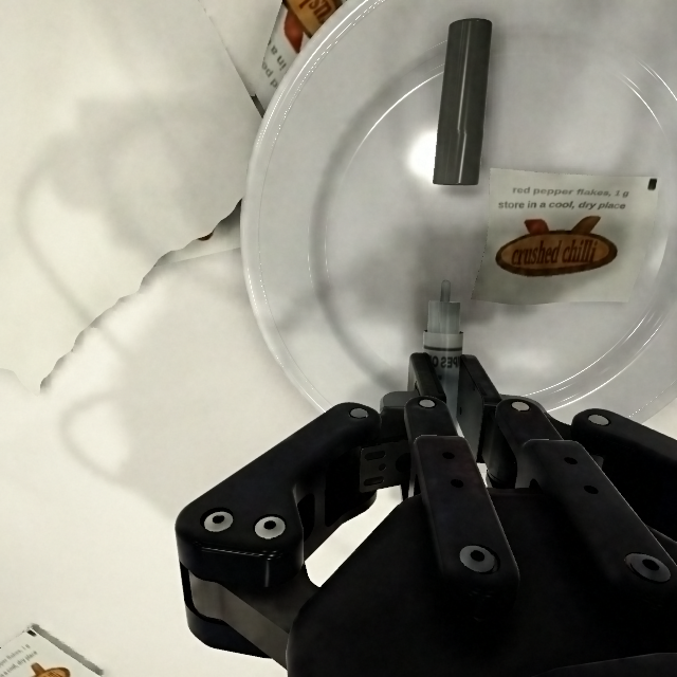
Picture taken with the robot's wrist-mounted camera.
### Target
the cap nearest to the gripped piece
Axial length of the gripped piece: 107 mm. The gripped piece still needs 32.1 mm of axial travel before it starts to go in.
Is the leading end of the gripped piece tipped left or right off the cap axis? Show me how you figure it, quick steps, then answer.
Leading end at (446, 279)
30 mm back along its center line: (441, 362)
If it were straight, that would be at (438, 357)
The difference has a component of 3.3 px right
At about 2.76 px/mm, that's 3.3 / 2.76 = 1.2 mm
Its tail end leans asin(1.2 / 30) = 2° that way, so its leading end points left
So: Left
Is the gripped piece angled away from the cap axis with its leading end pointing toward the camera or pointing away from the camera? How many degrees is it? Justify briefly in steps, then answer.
Leading end at (446, 279)
30 mm back along its center line: (441, 362)
If it were straight, that would be at (438, 357)
The difference has a component of 6.8 px toward the camera
At about 1.03 px/mm, that's 6.8 / 1.03 = 6.6 mm
Its tail end leans asin(6.6 / 30) = 13° that way, so its leading end points away from the camera
So: Away, 13°
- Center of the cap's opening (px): (455, 184)
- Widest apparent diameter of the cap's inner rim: 37 px
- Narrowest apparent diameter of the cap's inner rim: 1 px
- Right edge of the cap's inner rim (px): (473, 185)
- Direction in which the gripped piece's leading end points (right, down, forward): [0.02, -0.99, -0.13]
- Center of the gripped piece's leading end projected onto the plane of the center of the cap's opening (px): (455, 184)
